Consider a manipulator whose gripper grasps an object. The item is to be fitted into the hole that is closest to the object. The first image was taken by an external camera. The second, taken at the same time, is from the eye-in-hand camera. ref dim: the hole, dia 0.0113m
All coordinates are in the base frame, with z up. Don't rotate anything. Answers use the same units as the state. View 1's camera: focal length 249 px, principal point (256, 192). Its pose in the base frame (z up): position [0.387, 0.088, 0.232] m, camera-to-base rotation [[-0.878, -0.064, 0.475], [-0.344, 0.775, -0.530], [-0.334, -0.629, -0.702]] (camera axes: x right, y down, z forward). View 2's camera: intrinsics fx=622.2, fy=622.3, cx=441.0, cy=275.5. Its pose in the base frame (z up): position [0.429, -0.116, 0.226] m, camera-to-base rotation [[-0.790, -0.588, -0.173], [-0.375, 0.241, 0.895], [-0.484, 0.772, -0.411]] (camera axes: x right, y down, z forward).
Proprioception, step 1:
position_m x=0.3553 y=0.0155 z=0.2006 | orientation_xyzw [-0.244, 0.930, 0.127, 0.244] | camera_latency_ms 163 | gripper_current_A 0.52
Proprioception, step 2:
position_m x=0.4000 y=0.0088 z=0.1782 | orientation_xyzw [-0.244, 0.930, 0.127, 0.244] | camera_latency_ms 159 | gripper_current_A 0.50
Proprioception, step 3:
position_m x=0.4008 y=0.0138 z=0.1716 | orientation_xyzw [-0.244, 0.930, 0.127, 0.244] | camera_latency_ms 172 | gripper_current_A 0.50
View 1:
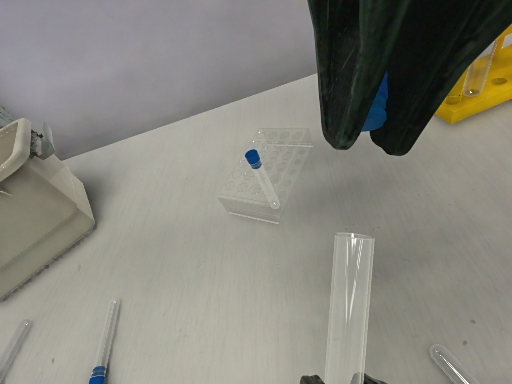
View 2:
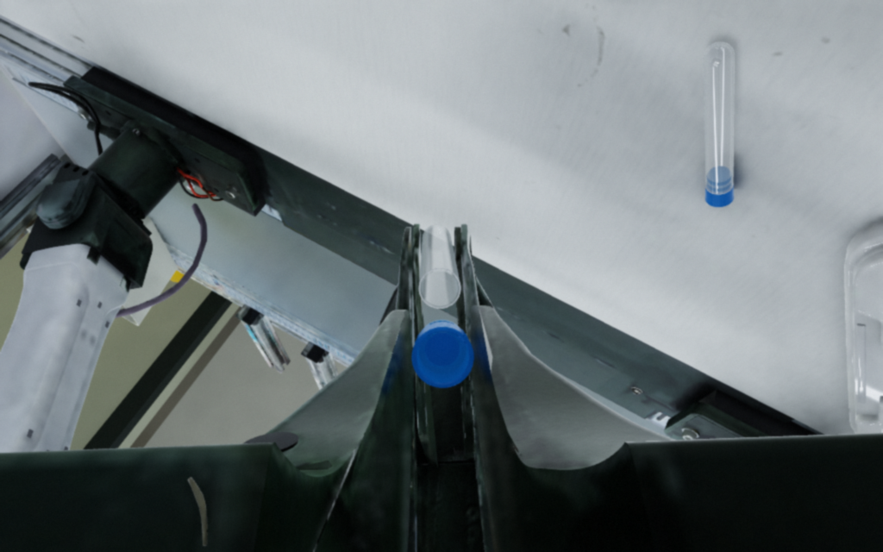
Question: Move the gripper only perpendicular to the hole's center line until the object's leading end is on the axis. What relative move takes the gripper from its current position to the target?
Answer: x=0.0016 y=-0.0014 z=-0.0019
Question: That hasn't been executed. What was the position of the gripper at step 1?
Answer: x=0.3553 y=0.0155 z=0.2006
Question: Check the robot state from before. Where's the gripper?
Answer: x=0.4008 y=0.0138 z=0.1716
